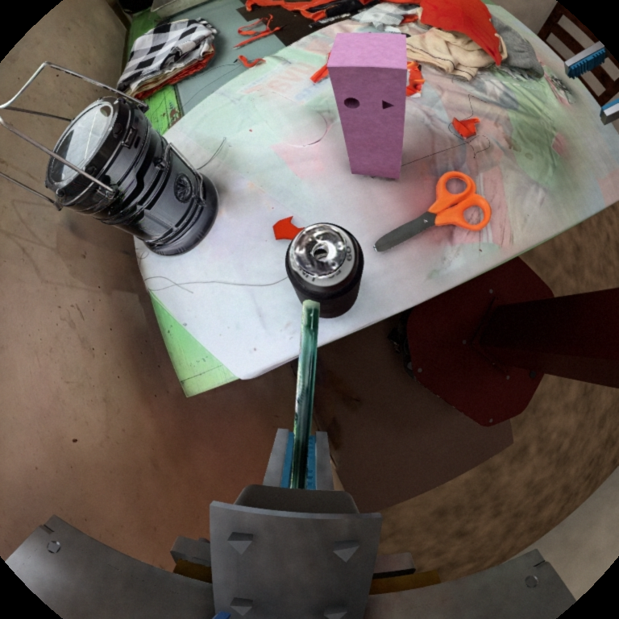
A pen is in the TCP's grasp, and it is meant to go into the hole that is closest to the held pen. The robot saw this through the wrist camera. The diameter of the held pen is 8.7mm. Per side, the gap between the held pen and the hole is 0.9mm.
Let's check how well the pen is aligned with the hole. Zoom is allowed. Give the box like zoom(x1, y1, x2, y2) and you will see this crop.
zoom(140, 0, 520, 380)
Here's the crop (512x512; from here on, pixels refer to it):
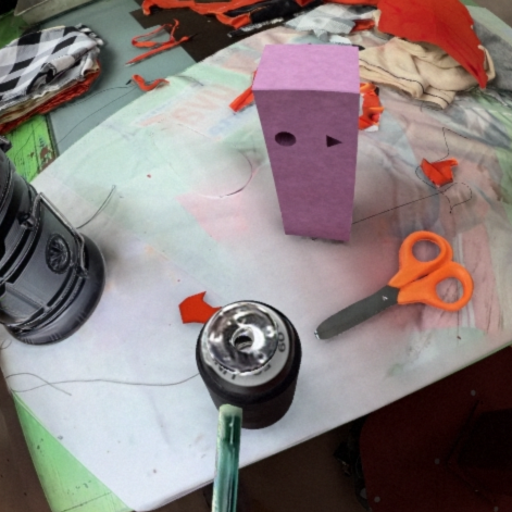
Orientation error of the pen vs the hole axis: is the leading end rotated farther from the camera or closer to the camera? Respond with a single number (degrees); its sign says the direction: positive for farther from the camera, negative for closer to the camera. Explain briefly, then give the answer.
If it were straight, the pen would be seen about 86° from end-on
It's seen about 82° from end-on
Its tail end leans 86 - 82 = 4° closer to the camera, so its leading end points farther from the camera
Answer: +4
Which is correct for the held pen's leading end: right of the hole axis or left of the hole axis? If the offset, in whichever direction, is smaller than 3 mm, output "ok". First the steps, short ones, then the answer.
Leading end at (231,405), hole at (285,139)
Gap along the axis ≈ 133.8 mm
Pushed straight in, it lands at (281,141)
Its miss has a component of 3.9 px left
Scale that way ≈ 2.04 px/mm
Offset = 3.9 / 2.04 = 1.9 mm
Answer: ok
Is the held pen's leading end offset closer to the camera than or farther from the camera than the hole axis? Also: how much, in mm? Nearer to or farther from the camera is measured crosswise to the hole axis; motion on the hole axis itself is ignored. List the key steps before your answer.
Leading end at (231,405), hole at (285,139)
Gap along the axis ≈ 133.8 mm
Pushed straight in, it lands at (281,141)
Its miss has a component of 2.8 px farther from the camera
Scale that way ≈ 1.34 px/mm
Offset = 2.8 / 1.34 = 2.1 mm
Answer: farther, 2.1 mm
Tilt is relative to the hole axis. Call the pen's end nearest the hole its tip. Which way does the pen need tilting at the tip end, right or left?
Right
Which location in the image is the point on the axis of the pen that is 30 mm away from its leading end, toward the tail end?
(225,485)
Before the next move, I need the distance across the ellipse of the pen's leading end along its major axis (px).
23 px
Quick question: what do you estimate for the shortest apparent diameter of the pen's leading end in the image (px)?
3 px
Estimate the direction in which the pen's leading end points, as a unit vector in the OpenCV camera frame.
[0.07, -0.99, 0.11]
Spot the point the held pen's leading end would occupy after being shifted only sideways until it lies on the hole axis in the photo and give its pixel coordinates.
(236,406)
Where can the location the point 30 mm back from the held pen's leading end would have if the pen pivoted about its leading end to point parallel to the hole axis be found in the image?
(216,483)
